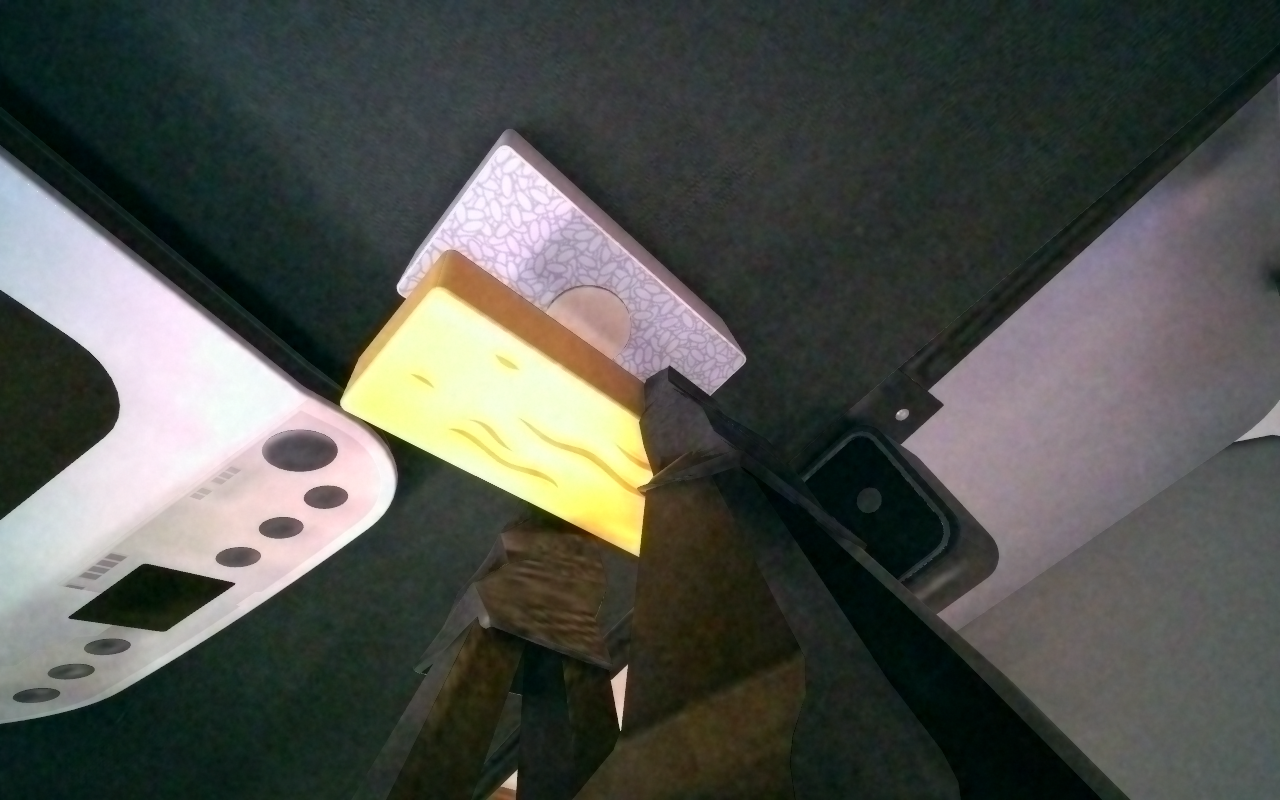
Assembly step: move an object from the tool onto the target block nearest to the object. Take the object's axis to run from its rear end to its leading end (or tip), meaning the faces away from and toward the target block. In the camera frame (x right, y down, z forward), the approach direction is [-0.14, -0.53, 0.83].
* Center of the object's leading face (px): (603, 430)
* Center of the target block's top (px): (587, 328)
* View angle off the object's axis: 44°
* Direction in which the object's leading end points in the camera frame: [-0.07, -0.66, 0.75]
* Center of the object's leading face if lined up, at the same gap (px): (600, 411)
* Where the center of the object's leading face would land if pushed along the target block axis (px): (589, 345)
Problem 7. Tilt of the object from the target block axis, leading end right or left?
Right
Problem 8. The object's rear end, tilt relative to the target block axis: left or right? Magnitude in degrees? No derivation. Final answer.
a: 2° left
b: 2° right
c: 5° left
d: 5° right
c
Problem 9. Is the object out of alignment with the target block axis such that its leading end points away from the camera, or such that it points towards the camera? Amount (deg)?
8° towards
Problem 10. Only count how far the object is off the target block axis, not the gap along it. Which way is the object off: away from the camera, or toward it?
away
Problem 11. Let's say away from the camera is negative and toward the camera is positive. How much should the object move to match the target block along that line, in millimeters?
+4.1 mm
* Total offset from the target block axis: 4.1 mm
